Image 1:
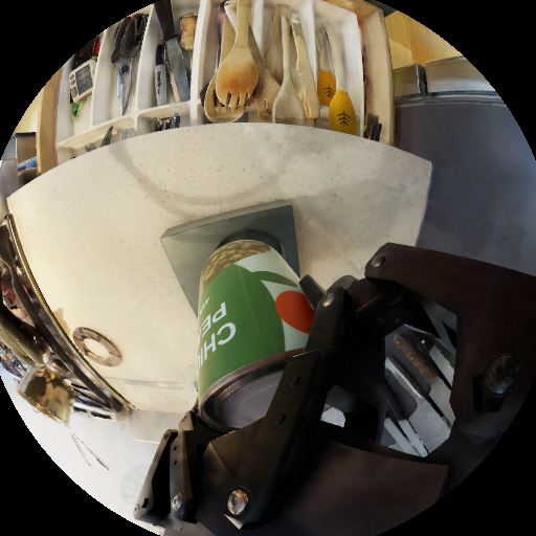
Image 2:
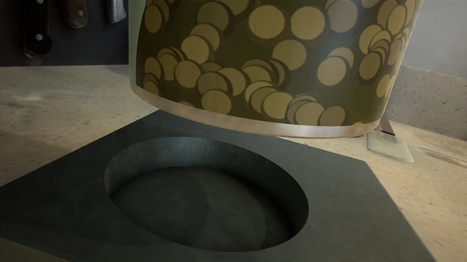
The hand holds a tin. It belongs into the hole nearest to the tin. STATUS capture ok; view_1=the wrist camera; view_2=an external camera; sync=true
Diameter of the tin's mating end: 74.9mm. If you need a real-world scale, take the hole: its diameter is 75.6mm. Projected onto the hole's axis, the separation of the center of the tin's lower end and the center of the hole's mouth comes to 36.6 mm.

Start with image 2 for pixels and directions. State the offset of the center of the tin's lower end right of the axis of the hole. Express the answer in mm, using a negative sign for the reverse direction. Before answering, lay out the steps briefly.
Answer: Leading end at (253, 92), hole at (212, 176)
Gap along the axis ≈ 36.6 mm
Pushed straight in, it lands at (228, 188)
Its miss has a component of 18.9 px right
Scale that way ≈ 2.65 px/mm
Offset = 18.9 / 2.65 = 7.1 mm
Final answer: +7.1

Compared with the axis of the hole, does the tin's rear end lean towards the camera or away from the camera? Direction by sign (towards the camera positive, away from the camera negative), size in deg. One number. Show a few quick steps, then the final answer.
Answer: If it were straight, the tin would be seen about 80° from end-on
It's seen about 78° from end-on
Its rear end leans 80 - 78 = 2° towards the camera, so its leading end points away from the camera
Final answer: +2

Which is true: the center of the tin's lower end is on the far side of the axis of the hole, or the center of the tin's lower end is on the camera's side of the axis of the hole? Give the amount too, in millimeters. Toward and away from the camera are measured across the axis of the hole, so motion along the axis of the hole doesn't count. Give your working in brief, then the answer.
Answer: Image 2: leading end at (253, 92), hole at (212, 176)
Image 1: leading end at (244, 281), hole at (249, 263)
Let g be the gap along the axis, d the offset away from image 2's camera, and s the offset to the right in image 2
s ≈ 7.1 mm
In image 2 it looks 28.9 mm out along the axis: 0.87 g + 0.49 d - 0.02 s = 28.9
In image 1 it looks 13.5 mm out along the axis: 0.49 g + 0.87 d + 0.11 s = 13.5
Solving: g = 36.8 mm, d = -6.1 mm
Final answer: Camera's side, 6.1 mm

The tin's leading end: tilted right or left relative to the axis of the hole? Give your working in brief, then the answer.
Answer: Leading end at (253, 92)
20 mm back along its center line: (264, 26)
If it were straight, that would be at (269, 28)
The difference has a component of 5.7 px left
At about 3.36 px/mm, that's 5.7 / 3.36 = 1.7 mm
Its rear end leans asin(1.7 / 20) = 5° that way, so its leading end points right
Final answer: Right
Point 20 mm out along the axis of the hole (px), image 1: (252, 274)
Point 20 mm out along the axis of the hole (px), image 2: (223, 129)
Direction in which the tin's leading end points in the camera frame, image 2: [-0.13, 0.92, 0.36]
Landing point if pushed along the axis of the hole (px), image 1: (241, 261)
